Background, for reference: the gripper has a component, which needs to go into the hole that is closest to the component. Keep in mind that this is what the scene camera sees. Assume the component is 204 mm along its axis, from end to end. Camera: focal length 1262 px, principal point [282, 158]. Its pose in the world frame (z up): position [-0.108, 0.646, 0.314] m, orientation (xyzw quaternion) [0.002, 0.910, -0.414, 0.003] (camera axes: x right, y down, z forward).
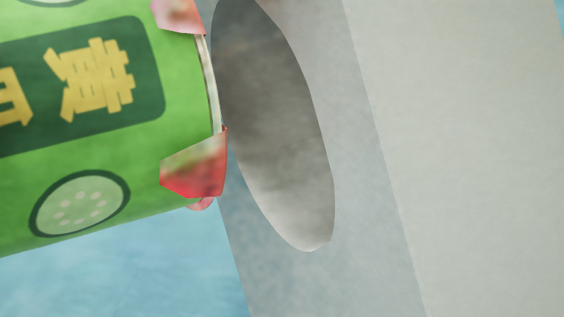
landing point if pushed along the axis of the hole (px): [248, 53]
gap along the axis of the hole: 22 mm
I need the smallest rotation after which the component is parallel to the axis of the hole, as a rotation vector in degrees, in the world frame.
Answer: [-2, 4, 0]
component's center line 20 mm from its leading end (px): [92, 95]
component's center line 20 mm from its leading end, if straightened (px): [92, 100]
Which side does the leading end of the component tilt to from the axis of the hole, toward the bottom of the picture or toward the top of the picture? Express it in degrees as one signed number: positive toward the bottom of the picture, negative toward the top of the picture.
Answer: +3.1
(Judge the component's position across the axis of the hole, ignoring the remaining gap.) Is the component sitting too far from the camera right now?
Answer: No
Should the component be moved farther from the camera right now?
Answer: Yes
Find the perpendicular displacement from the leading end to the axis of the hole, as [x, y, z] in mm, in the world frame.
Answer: [-4.7, 9.4, -15.4]
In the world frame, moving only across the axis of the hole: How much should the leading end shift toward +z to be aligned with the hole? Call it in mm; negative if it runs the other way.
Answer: -15
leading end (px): [169, 77]
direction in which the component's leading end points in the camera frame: [0.89, -0.24, 0.39]
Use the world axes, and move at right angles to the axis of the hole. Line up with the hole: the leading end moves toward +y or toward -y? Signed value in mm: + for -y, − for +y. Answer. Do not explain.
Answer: -9
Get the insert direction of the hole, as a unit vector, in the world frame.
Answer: [-0.89, -0.45, 0.00]
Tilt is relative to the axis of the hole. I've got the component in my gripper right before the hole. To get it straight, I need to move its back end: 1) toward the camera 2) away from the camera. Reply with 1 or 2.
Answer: 2
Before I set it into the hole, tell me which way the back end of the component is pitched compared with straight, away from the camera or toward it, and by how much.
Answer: Toward the camera by 3.0°
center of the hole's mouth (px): [268, 124]
